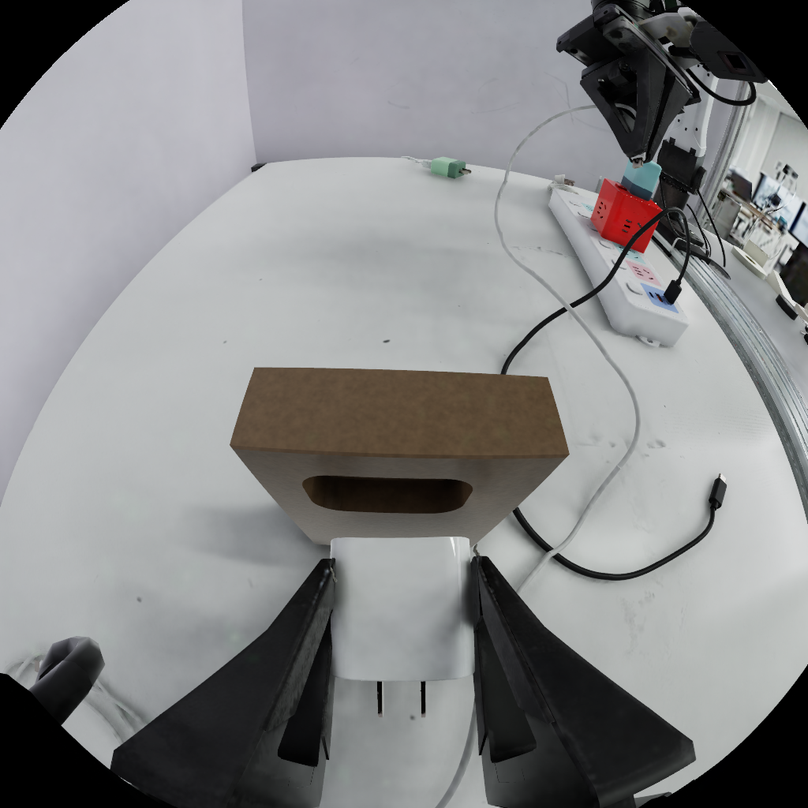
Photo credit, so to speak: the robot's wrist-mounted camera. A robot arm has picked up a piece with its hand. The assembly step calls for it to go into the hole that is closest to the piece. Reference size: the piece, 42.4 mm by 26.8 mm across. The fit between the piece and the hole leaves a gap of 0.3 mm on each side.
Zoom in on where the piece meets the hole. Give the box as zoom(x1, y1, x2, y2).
zoom(240, 400, 600, 760)
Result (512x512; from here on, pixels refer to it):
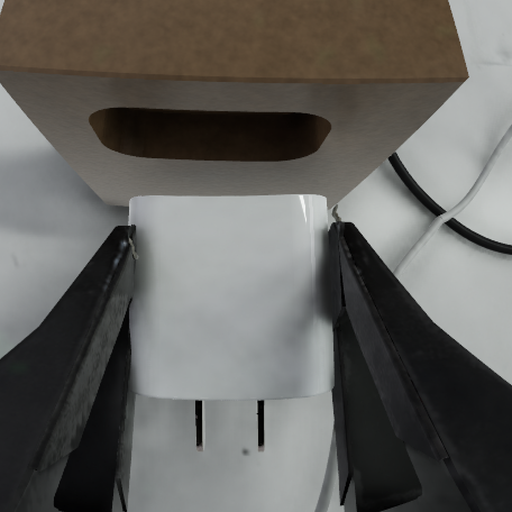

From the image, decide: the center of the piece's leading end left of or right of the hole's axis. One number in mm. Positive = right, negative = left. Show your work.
Leading end at (228,205), hole at (209,139)
Gap along the axis ≈ 7.6 mm
Pushed straight in, it lands at (228,173)
Its miss has a component of 19.3 px right
Scale that way ≈ 4.83 px/mm
Offset = 19.3 / 4.83 = 4.0 mm
Answer: 4.0

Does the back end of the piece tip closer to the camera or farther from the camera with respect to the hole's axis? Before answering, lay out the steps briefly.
Leading end at (228,205)
50 mm back along its center line: (230,419)
If it were straight, that would be at (226,422)
The difference has a component of 3.0 px farther from the camera
At about 1.04 px/mm, that's 3.0 / 1.04 = 2.9 mm
Its back end leans asin(2.9 / 50) = 3° that way, so its leading end points closer to the camera
Answer: farther

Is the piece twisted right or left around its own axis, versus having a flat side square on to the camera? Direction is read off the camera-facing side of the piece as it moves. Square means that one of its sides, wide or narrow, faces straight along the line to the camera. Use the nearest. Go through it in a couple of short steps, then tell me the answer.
Across its leading end, its midline runs from (135,203) to (322,201)
Square to the camera, that would run from (134,203) to (321,202)
So it's rolled about 2° left
Answer: left

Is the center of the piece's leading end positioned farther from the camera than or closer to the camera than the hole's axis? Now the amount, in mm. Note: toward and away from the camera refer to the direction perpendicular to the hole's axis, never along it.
23.9 mm farther

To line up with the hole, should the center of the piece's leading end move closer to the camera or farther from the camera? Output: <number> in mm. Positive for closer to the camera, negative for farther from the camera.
23.9

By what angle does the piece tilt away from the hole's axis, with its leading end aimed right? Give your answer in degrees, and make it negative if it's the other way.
-1

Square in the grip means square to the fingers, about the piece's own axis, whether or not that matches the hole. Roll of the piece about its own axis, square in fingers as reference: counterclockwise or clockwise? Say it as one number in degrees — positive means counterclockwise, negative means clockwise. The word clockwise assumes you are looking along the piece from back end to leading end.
2

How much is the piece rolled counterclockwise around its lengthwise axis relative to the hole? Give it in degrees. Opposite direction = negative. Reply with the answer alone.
4
